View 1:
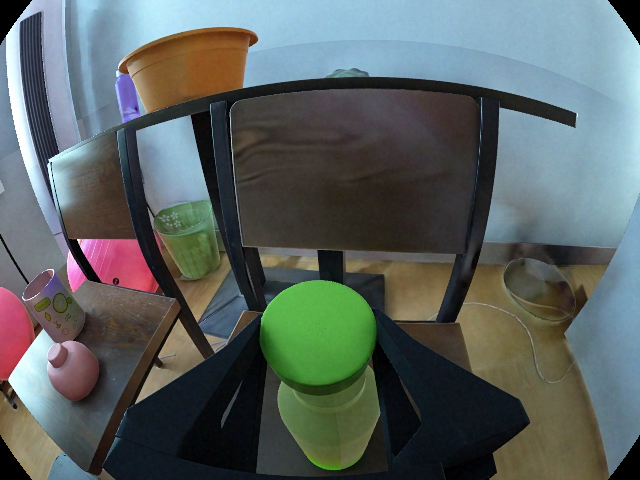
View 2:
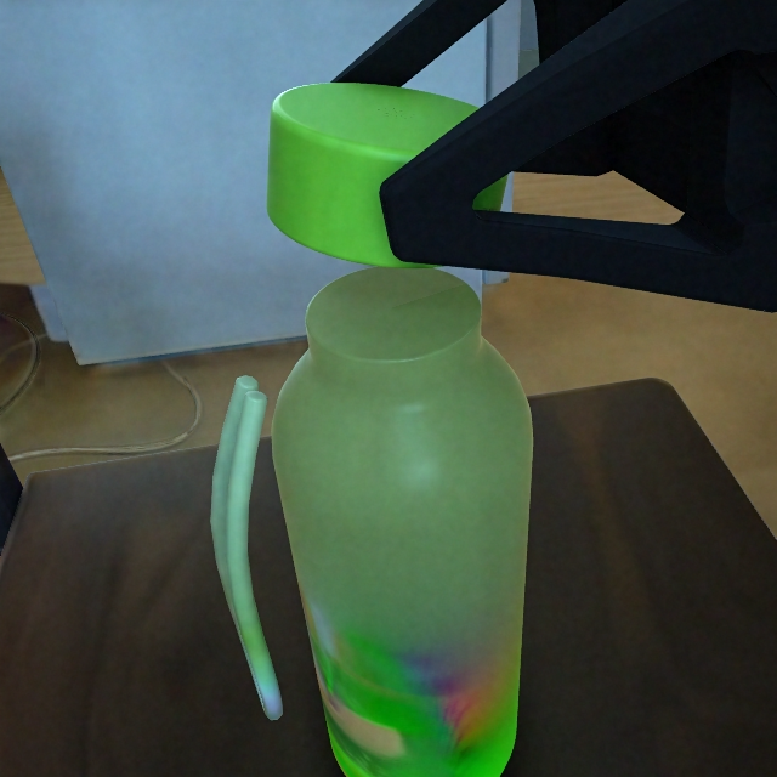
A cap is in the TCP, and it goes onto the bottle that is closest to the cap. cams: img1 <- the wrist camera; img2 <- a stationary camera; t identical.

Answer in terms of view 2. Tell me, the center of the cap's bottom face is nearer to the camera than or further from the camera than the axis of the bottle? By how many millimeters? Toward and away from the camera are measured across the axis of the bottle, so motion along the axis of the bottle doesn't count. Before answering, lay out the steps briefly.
View 2: lower end at x=381, y=219, bottle at x=392, y=307
View 1: lower end at x=319, y=346, bottle at x=327, y=372
Let g be the gap along the axis, d the offset away from view 2's camera, and s the offset to the right in view 2
s ≈ -1.1 mm
In view 2 it looks 18.6 mm out along the axis: 0.84 g + 0.54 d = 18.6
In view 1 it looks -2.4 mm across the axis (right is positive): 0.95 d - 0.32 s = -2.4
Solving: g = 24.0 mm, d = -2.9 mm
So: 2.9 mm nearer
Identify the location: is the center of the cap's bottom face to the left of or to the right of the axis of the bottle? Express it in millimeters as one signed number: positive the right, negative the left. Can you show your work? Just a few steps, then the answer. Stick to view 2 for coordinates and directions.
Lower end at x=381, y=219, bottle at x=392, y=307
Gap along the axis ≈ 24.1 mm
Pushed straight on, it lands at x=388, y=314
Its miss has a component of 4.8 px to the left
Scale that way ≈ 4.3 px/mm
Offset = 4.8 / 4.3 = 1.1 mm
So: -1.1
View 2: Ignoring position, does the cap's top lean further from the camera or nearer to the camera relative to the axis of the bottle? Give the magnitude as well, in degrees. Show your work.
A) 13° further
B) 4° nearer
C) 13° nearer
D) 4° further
If it were straight, the cap would be seen about 64° from end-on
It's seen about 68° from end-on
Its top leans 68 - 64 = 4° further from the camera, so its lower end points nearer to the camera
So: D
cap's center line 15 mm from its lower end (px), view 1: x=318, y=334
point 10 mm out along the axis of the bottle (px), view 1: x=326, y=363
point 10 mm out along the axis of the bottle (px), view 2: x=390, y=270
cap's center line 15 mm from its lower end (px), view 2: x=390, y=148
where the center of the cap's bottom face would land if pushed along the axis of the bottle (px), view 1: x=322, y=369
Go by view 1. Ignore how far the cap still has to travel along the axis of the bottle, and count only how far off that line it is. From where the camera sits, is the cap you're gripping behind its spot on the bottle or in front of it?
Behind
